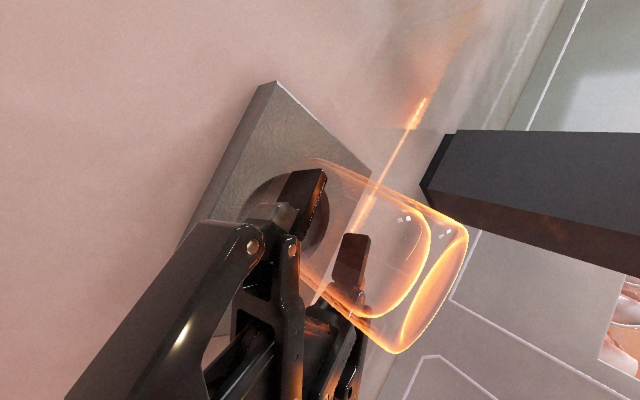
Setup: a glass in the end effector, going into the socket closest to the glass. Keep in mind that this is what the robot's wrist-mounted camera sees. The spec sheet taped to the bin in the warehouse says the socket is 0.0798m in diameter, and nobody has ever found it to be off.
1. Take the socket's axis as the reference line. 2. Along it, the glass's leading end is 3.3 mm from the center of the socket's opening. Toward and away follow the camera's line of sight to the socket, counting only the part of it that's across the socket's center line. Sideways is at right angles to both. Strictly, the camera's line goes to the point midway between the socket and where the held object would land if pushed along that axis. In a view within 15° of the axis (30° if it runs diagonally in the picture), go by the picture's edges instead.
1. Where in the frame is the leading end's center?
x=307, y=209
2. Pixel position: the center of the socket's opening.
x=289, y=226
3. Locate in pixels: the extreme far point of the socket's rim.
x=320, y=242
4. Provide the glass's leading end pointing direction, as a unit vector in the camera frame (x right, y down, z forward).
[-0.62, -0.34, 0.71]
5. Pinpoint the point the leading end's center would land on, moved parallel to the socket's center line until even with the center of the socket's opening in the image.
x=305, y=208
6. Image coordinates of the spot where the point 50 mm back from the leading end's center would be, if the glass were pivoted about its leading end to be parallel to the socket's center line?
x=360, y=236
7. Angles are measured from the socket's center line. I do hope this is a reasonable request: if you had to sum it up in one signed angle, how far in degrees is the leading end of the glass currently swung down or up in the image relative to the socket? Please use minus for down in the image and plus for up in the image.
+4°
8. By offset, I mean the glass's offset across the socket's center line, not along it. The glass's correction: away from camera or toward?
Toward the camera.
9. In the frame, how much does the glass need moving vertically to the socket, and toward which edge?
17.4 mm, toward the bottom edge
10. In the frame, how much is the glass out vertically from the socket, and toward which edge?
17.4 mm, toward the top edge
